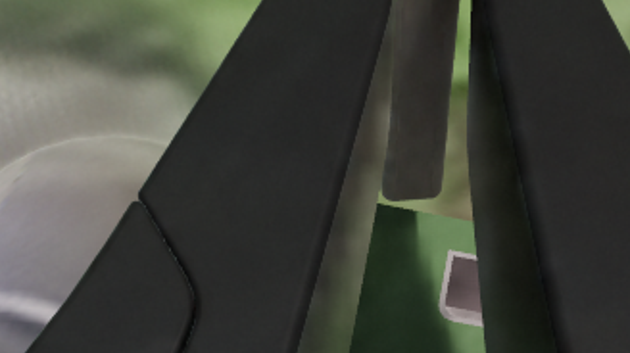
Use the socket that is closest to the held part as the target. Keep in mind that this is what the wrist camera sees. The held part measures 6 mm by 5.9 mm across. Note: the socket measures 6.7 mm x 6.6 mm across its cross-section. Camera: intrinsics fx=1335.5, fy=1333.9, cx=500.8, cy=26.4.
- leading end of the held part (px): [409, 178]
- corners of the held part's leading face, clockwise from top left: [376, 155], [437, 151], [443, 202], [381, 206]
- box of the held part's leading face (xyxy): [376, 151, 443, 206]
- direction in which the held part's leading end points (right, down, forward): [-0.09, 0.62, 0.78]
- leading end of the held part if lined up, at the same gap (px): [492, 250]
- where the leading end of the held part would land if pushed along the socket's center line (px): [402, 221]
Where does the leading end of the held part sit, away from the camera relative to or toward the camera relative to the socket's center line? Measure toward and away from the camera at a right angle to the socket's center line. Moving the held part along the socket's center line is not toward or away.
away
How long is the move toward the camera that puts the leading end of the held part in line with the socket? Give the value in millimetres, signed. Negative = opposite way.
+5.8
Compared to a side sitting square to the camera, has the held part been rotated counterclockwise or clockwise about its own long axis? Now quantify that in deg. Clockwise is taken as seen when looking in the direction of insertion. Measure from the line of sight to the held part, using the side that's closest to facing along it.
8.0 deg counterclockwise
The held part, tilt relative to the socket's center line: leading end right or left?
right
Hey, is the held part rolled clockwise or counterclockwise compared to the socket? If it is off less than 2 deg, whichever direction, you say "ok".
counterclockwise
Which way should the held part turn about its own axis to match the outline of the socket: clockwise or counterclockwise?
clockwise
